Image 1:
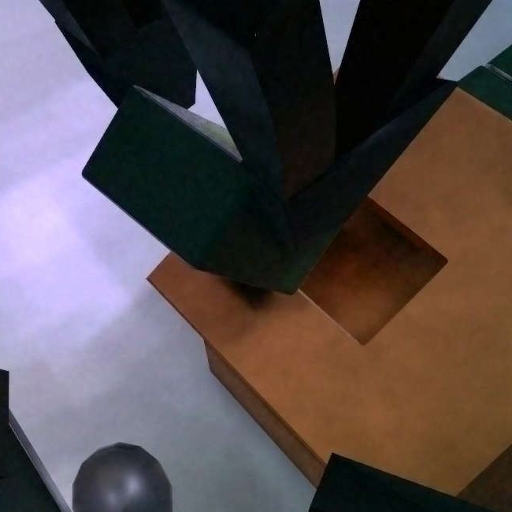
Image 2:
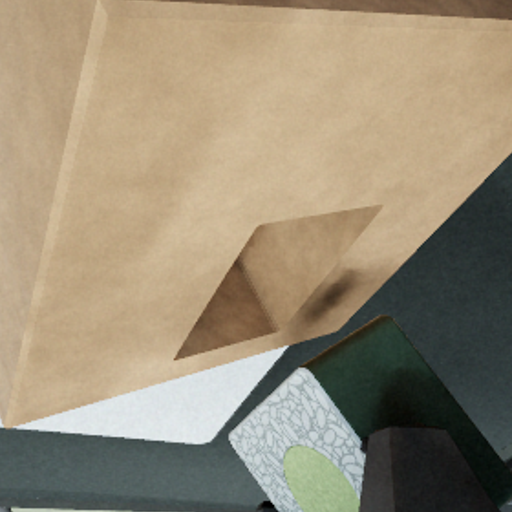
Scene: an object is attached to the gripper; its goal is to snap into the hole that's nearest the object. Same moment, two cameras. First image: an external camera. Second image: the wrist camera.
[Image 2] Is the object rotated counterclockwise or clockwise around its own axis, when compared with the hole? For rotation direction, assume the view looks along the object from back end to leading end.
counterclockwise
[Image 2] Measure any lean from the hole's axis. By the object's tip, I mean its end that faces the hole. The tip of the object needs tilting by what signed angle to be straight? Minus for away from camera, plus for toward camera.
-9°
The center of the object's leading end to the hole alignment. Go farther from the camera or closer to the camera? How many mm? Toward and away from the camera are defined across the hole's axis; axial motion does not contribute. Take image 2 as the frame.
closer, 11.4 mm
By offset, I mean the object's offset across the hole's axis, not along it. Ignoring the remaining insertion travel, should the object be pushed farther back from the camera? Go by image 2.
No.
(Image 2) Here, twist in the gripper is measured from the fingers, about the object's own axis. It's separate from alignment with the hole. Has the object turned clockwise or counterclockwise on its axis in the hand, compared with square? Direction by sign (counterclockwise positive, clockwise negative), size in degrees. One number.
4
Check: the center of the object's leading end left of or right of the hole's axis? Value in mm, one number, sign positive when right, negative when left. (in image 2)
-2.6
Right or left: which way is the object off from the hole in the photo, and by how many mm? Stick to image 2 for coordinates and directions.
Left, 2.6 mm
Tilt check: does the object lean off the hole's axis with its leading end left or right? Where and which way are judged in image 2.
left
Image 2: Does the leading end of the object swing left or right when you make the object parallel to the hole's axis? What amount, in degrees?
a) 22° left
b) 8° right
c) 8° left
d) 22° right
b
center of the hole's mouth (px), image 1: (335, 246)
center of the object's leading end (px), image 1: (263, 212)
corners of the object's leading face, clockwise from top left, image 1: (234, 132), (355, 213), (295, 299), (185, 210)
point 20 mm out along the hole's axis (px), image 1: (301, 213)
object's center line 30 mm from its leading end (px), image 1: (177, 178)
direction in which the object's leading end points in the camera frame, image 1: [0.73, 0.17, 0.67]
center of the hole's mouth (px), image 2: (270, 288)
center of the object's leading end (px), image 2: (300, 377)
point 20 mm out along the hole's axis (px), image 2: (325, 392)
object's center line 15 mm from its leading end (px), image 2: (349, 445)
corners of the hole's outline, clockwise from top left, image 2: (256, 225), (387, 203), (280, 331), (171, 361)
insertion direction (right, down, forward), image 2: [-0.45, -0.86, 0.24]
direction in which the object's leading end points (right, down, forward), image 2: [-0.58, -0.81, 0.10]
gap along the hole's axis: 13.2 mm
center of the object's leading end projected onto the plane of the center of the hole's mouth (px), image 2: (268, 315)
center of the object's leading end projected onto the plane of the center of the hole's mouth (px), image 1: (287, 233)
